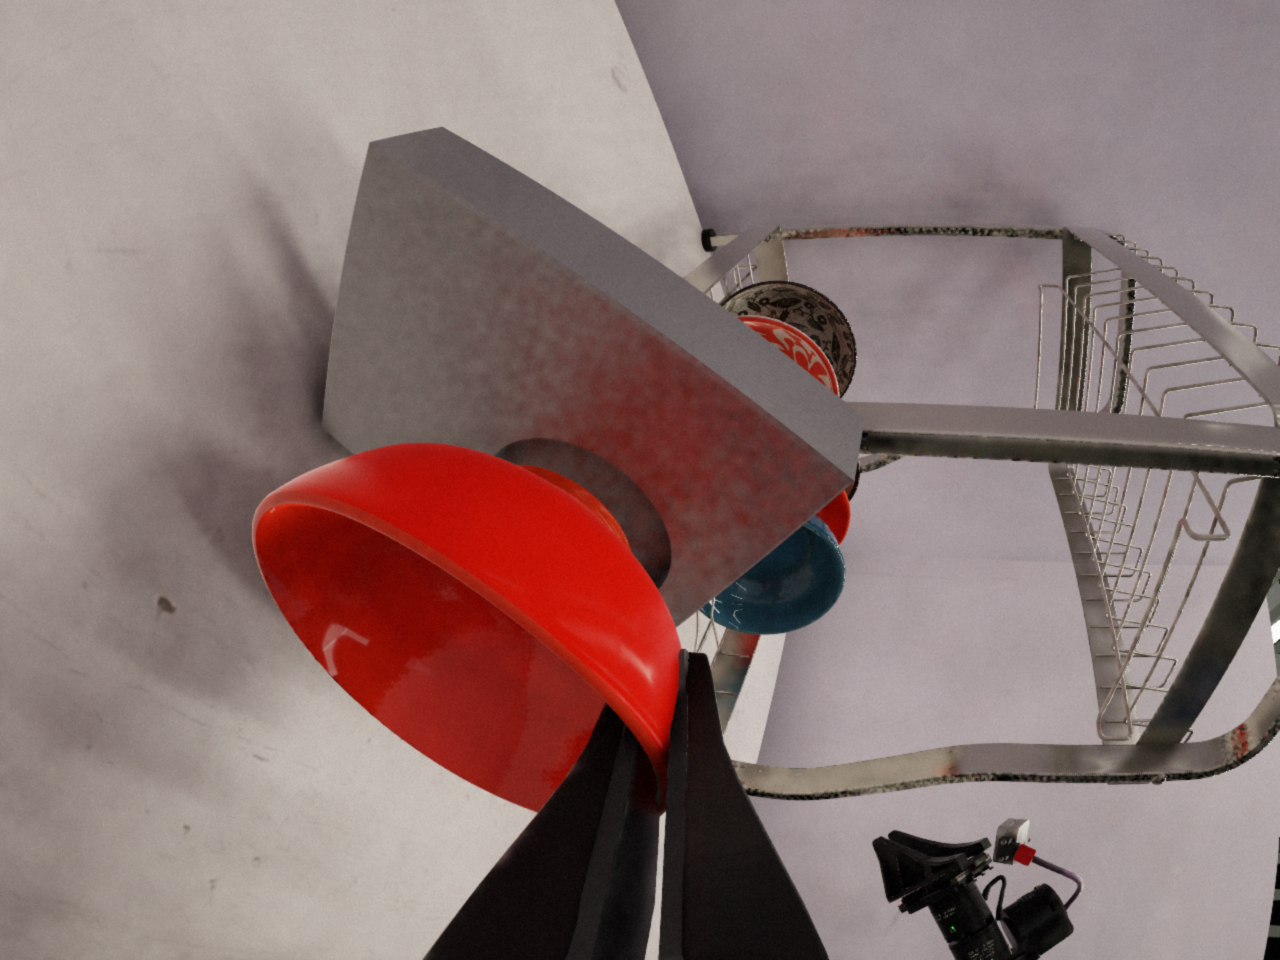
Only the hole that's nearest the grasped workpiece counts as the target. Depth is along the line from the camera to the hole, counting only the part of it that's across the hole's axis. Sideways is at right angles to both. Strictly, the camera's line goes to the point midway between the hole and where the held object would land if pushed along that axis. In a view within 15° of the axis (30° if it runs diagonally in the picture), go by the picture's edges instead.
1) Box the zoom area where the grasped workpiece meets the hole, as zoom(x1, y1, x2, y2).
zoom(280, 300, 720, 740)
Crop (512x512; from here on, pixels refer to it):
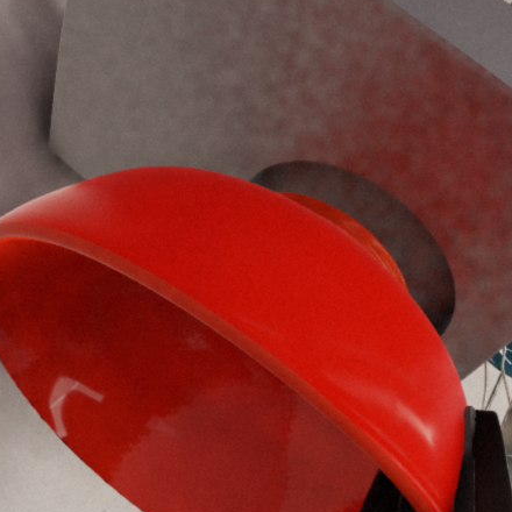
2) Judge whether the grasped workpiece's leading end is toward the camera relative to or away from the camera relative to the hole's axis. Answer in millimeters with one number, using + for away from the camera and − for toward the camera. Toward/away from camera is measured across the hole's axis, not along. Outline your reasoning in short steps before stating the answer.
Leading end at (317, 275), hole at (339, 266)
Gap along the axis ≈ 8.4 mm
Pushed straight in, it lands at (333, 254)
Its miss has a component of 6.9 px toward the camera
Scale that way ≈ 2.53 px/mm
Offset = 6.9 / 2.53 = 2.7 mm
=> -2.7
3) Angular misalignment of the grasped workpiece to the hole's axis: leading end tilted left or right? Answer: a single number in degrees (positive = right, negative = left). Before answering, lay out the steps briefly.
Leading end at (317, 275)
50 mm back along its center line: (199, 434)
If it were straight, that would be at (198, 433)
The difference has a component of 1.5 px right
At about 5.05 px/mm, that's 1.5 / 5.05 = 0.3 mm
Its tail end leans asin(0.3 / 50) = 0° that way
=> 0
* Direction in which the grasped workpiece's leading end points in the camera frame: [0.38, -0.57, 0.73]
